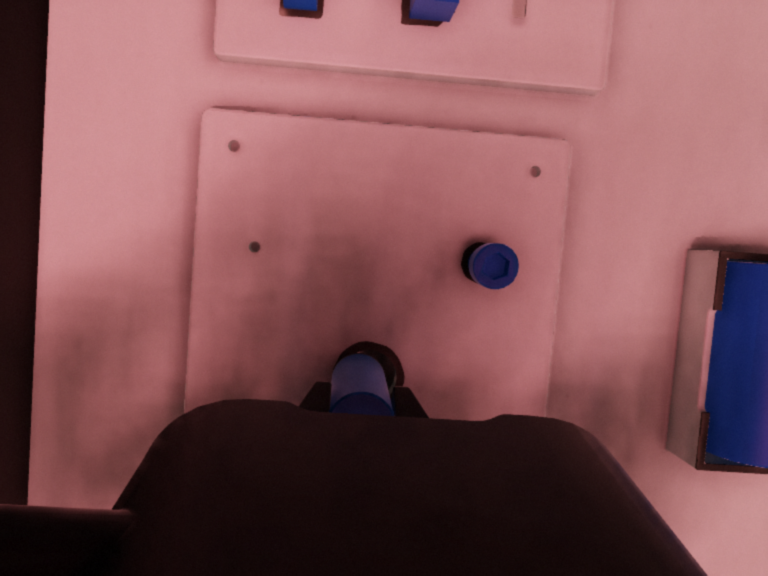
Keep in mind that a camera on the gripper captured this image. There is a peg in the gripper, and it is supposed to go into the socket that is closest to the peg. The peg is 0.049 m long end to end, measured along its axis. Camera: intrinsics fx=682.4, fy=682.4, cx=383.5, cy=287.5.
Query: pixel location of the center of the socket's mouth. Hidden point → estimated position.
(368, 377)
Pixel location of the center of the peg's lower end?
(358, 378)
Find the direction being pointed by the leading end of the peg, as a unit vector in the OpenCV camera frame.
[-0.05, -0.09, 1.00]
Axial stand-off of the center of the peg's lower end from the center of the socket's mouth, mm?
Can't tell exactly when looking along the axis: roughly 0 to 11 mm. A side view would settle it.
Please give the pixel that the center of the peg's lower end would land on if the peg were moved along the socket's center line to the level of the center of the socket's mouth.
(358, 377)
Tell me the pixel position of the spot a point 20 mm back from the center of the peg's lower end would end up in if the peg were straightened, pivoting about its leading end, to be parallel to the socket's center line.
(359, 393)
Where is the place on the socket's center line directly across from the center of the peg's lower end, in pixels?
(368, 378)
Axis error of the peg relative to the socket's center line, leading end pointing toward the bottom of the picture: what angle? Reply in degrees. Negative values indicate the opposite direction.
-1
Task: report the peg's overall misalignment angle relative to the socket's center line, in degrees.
1
